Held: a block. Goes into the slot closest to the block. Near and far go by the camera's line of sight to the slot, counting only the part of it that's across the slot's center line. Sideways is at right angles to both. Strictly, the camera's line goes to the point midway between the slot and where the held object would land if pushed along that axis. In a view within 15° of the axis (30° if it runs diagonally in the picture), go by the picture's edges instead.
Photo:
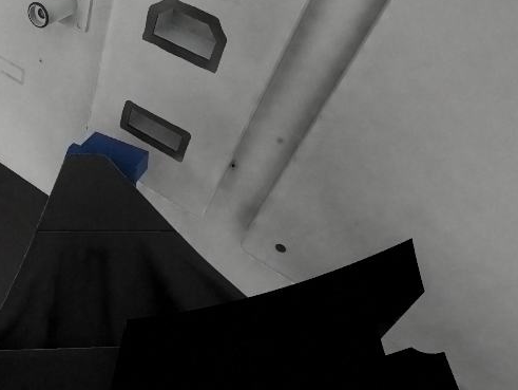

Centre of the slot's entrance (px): (153, 130)

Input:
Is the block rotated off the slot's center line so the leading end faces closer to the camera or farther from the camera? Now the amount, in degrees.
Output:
0 degrees
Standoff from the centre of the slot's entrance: 16.0 mm

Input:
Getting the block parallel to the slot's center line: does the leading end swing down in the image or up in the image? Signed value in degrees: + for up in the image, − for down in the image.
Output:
-2

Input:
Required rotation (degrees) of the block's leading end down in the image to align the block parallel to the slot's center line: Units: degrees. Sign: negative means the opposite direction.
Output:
2
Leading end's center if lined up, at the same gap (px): (128, 156)
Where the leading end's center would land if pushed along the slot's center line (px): (146, 124)
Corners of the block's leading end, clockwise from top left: (95, 131), (148, 151), (147, 168), (95, 148)

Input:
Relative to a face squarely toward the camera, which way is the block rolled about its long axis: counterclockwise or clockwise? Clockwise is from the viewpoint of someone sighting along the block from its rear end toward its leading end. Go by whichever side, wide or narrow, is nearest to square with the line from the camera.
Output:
Counterclockwise
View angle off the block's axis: 47 degrees
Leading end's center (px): (121, 149)

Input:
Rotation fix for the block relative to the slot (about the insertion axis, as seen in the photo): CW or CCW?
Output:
CW

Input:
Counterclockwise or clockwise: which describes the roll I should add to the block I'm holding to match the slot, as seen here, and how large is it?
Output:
Clockwise, 11°.
